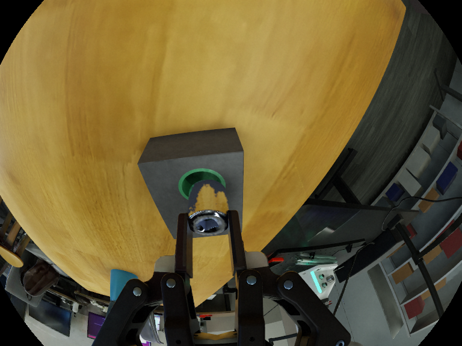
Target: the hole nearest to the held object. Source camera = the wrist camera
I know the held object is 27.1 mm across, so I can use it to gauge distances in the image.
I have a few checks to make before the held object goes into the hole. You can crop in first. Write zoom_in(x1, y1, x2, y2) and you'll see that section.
zoom_in(180, 140, 280, 240)
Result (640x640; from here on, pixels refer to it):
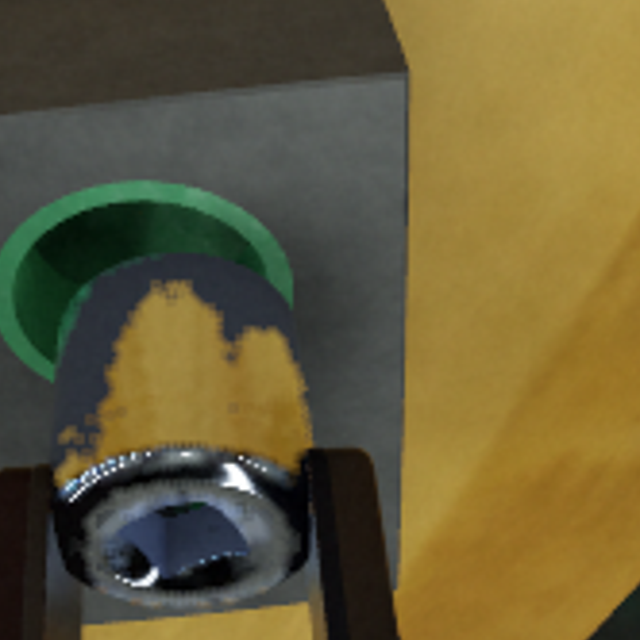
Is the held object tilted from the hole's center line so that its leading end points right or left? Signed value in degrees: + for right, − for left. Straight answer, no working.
1.2
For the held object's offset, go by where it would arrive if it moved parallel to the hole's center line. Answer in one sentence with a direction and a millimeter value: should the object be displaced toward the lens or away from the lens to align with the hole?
It should be displaced 2 mm away from the lens.
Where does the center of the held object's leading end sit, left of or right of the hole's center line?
right
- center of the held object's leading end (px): (178, 340)
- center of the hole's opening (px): (141, 302)
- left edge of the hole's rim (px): (12, 305)
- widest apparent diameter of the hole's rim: 258 px
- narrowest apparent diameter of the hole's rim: 187 px
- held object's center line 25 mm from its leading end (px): (183, 520)
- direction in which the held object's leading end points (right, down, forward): [-0.11, -0.63, 0.77]
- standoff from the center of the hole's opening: 8 mm
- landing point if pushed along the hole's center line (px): (175, 291)
